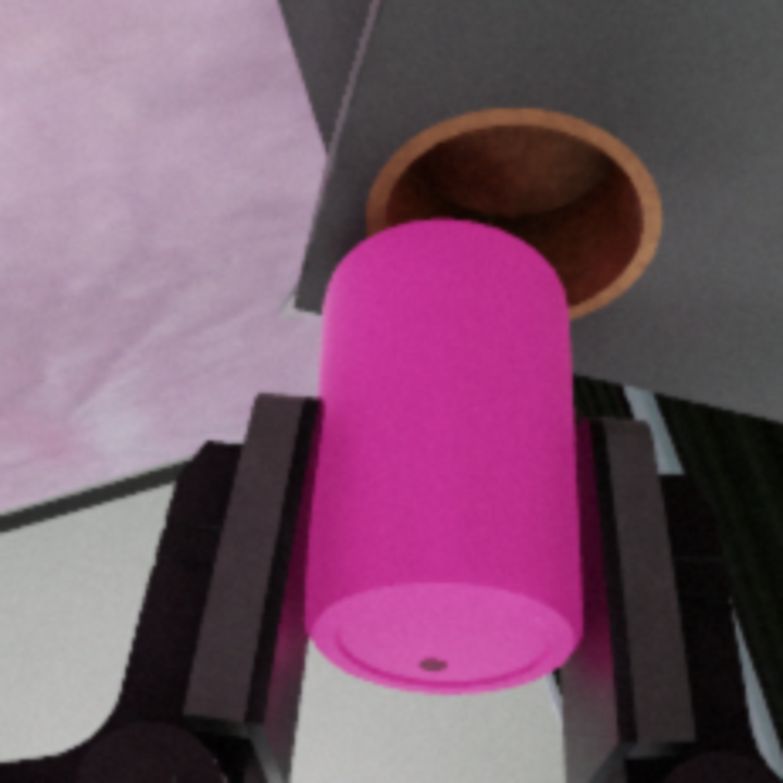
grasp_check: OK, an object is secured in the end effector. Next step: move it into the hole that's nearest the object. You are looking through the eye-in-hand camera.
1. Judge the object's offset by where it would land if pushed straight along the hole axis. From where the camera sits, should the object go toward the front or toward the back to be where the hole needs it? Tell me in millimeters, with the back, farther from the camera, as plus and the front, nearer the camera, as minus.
-9.9 mm
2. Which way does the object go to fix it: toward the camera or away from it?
Toward the camera, 9.9 mm.
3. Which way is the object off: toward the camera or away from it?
Away from the camera, 9.9 mm.
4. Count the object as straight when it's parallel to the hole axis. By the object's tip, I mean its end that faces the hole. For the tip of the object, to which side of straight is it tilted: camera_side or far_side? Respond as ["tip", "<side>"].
["tip", "far_side"]
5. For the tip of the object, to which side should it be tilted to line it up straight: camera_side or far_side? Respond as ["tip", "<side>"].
["tip", "camera_side"]
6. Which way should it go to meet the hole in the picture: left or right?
Right
